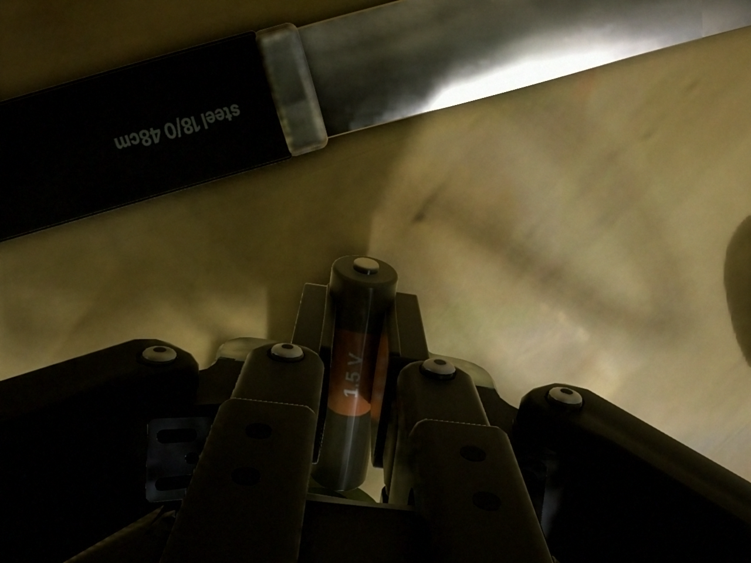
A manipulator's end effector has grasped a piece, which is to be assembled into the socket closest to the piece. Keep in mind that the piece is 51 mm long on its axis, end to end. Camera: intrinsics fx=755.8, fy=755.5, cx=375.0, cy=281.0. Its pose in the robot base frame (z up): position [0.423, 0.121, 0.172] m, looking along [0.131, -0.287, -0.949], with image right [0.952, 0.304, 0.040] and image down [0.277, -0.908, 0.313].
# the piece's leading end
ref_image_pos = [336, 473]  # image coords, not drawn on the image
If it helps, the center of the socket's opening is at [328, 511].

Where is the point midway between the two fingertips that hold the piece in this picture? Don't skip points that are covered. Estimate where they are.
[354, 334]
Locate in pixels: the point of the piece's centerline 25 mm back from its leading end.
[353, 378]
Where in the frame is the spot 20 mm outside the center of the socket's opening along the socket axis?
[355, 431]
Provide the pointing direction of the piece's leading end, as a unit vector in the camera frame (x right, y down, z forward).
[-0.16, 0.90, 0.41]
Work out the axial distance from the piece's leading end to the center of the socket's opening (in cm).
0.48
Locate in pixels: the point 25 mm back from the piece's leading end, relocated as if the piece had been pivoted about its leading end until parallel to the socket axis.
[370, 375]
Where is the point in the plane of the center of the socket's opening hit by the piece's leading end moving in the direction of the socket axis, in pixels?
[330, 491]
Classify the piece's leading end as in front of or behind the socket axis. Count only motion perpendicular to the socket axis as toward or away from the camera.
Behind
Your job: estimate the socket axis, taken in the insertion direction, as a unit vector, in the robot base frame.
[0.00, -1.00, 0.00]
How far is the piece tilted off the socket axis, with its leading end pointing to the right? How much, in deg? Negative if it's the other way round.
7
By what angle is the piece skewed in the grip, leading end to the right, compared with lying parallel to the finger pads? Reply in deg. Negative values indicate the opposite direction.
-1
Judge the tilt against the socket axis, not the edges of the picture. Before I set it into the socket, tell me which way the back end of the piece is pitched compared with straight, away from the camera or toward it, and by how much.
Toward the camera by 8°
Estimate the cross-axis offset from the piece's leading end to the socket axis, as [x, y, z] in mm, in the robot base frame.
[-0.4, 0.0, 7.7]
